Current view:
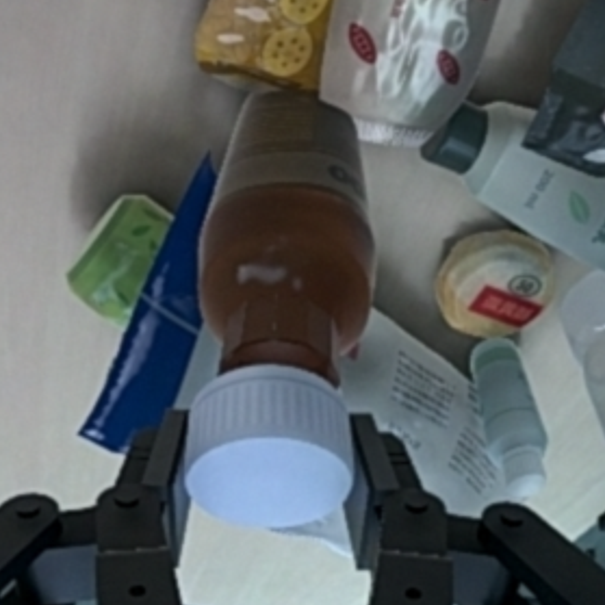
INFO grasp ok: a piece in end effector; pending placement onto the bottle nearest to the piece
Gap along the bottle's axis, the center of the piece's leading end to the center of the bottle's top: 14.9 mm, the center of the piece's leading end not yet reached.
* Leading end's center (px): (268, 417)
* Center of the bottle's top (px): (277, 382)
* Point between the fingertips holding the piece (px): (268, 454)
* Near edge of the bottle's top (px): (282, 337)
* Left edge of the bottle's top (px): (216, 376)
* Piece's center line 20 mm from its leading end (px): (268, 484)
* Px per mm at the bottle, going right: 3.8
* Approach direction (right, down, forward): [0.08, -0.62, 0.78]
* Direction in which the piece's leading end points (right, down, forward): [0.00, -0.62, 0.78]
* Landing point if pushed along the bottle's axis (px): (273, 374)
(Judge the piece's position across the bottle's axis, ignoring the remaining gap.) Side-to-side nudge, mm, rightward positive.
1.5 mm
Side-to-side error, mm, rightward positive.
-1.5 mm
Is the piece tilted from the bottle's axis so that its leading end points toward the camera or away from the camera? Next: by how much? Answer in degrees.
0°
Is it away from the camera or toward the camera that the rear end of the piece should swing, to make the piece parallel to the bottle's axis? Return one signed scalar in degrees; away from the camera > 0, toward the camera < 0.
0
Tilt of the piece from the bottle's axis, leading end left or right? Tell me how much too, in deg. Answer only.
Left, 4°
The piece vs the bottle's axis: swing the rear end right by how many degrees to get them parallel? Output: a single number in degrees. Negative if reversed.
-4
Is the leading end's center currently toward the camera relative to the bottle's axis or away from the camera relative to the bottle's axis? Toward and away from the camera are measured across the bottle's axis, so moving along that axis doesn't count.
Toward
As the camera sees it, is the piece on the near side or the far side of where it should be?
the near side
